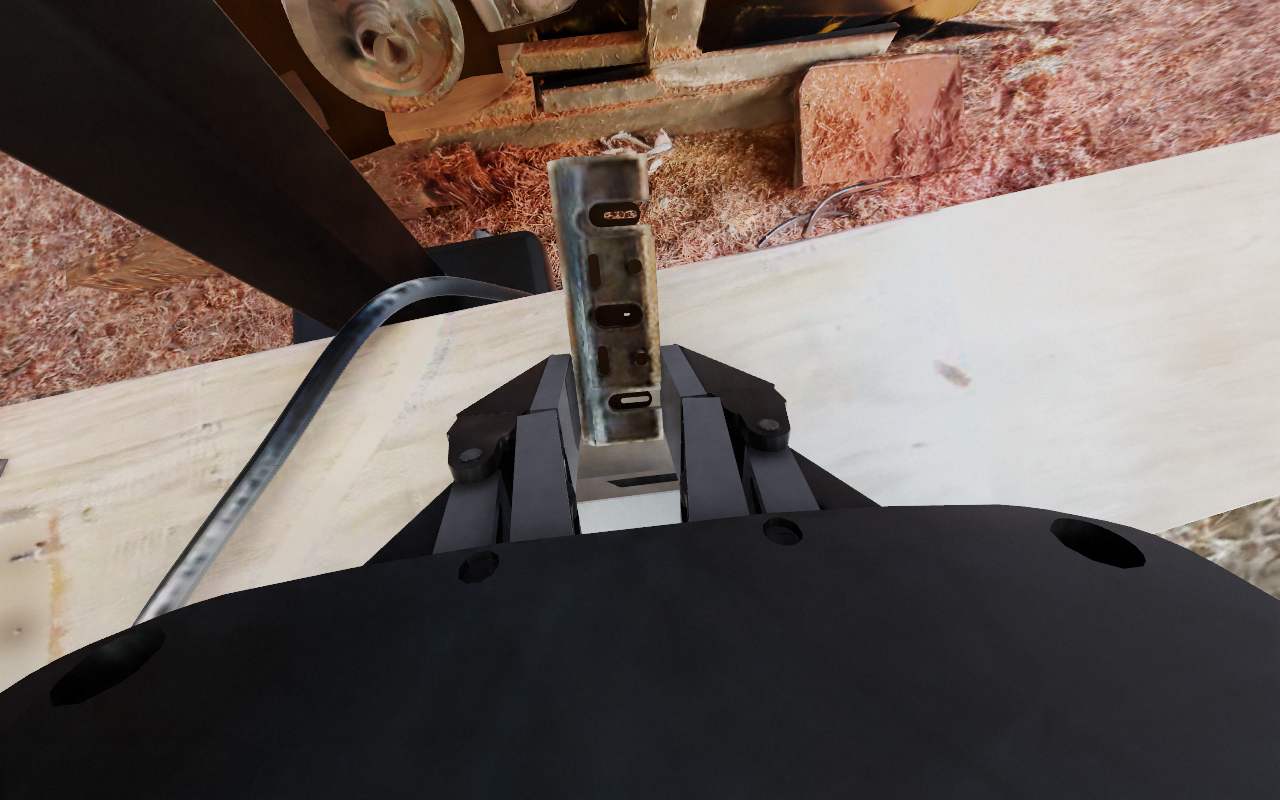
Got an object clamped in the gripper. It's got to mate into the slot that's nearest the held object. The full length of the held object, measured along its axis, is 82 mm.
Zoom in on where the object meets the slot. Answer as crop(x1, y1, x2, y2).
crop(310, 60, 880, 630)
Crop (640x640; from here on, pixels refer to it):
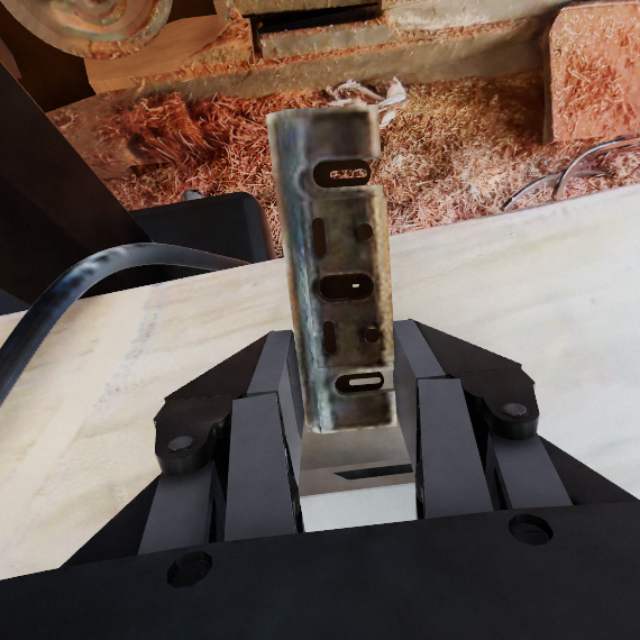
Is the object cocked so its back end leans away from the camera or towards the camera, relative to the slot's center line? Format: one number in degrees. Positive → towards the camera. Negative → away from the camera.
-1
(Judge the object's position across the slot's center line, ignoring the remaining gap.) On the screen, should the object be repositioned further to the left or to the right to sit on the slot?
It should be repositioned further to the right.
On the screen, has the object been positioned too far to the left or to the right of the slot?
It has been positioned too far to the left.
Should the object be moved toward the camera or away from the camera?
away from the camera
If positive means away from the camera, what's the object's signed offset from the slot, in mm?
-2 mm
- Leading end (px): [352, 428]
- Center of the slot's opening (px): [379, 471]
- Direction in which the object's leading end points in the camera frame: [0.07, 0.95, 0.31]
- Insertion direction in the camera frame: [0.08, 0.94, 0.34]
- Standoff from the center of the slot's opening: 17 mm
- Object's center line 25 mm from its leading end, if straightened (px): [343, 346]
